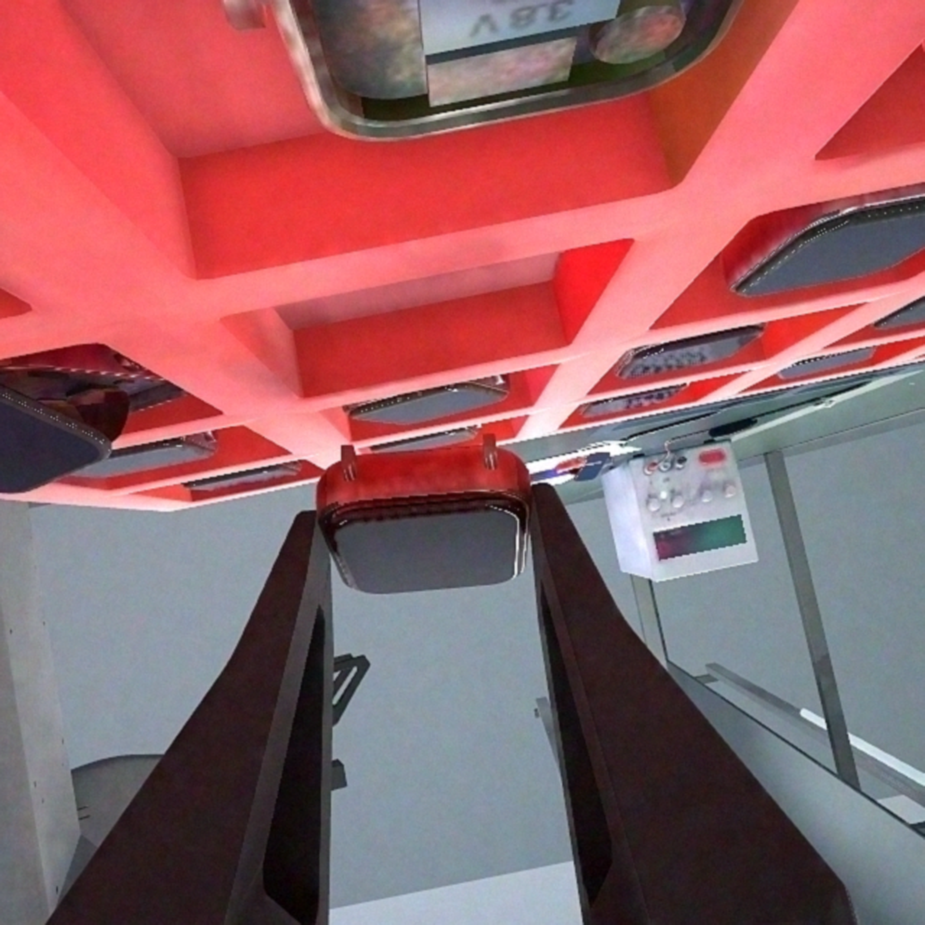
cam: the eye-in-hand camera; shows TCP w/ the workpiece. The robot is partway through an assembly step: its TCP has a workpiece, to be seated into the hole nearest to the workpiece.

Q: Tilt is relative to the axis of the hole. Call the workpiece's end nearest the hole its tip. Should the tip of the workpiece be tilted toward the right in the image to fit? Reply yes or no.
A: no

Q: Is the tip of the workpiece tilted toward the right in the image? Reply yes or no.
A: yes

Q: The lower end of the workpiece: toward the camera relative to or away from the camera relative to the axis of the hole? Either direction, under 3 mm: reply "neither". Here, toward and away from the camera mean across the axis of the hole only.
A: away

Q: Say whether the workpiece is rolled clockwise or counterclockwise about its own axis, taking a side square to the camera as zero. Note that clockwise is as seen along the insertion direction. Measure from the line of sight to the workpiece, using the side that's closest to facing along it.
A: counterclockwise

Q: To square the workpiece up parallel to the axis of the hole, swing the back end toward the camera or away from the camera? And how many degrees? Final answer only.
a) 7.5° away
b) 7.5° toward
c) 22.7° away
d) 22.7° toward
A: c

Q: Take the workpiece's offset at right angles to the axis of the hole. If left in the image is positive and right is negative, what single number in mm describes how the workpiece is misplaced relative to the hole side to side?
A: +6.4 mm

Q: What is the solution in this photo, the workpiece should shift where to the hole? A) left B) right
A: B
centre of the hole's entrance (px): (433, 337)
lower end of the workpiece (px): (426, 491)
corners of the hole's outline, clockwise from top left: (212, 319), (641, 236), (571, 348), (300, 401)
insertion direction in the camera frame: [-0.20, -0.98, 0.08]
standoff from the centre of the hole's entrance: 23.7 mm
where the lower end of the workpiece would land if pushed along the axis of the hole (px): (401, 366)
